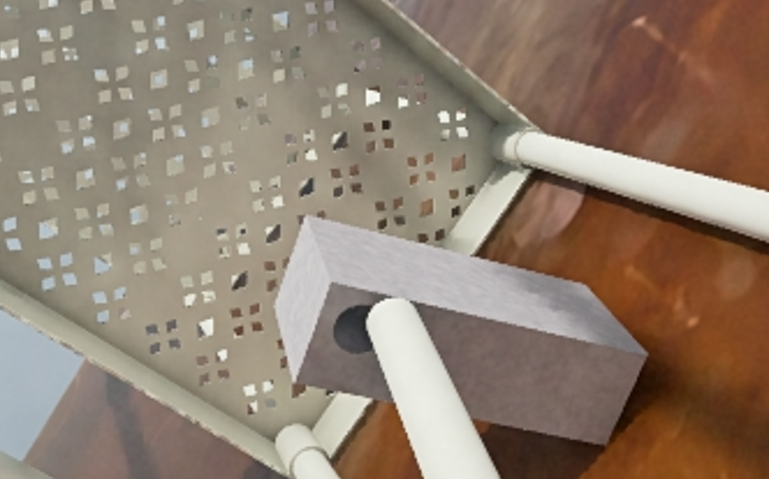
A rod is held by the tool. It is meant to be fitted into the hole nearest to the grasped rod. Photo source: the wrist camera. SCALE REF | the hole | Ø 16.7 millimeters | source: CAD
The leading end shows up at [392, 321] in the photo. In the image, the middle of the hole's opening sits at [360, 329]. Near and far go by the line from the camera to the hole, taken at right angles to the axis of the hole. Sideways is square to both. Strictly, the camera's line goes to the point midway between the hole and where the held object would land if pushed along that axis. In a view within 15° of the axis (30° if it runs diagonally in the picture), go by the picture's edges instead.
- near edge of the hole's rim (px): [350, 307]
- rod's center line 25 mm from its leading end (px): [411, 364]
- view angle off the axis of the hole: 31 degrees
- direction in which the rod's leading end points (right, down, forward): [-0.17, -0.32, 0.93]
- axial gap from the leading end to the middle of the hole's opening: 6.7 mm
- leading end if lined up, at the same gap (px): [364, 340]
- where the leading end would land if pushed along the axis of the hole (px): [387, 310]
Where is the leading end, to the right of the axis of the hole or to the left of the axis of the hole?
right
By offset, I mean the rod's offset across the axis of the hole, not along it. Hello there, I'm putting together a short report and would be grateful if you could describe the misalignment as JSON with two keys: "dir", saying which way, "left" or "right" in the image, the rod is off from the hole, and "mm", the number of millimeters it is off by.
{"dir": "right", "mm": 9.8}
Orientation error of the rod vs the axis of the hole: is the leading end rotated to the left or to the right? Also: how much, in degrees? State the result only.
1 degree right
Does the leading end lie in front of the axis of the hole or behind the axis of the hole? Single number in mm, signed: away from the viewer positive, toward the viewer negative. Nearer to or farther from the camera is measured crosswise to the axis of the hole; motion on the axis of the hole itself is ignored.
-2.1
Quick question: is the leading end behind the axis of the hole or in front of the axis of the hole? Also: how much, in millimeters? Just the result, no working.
2.1 mm in front
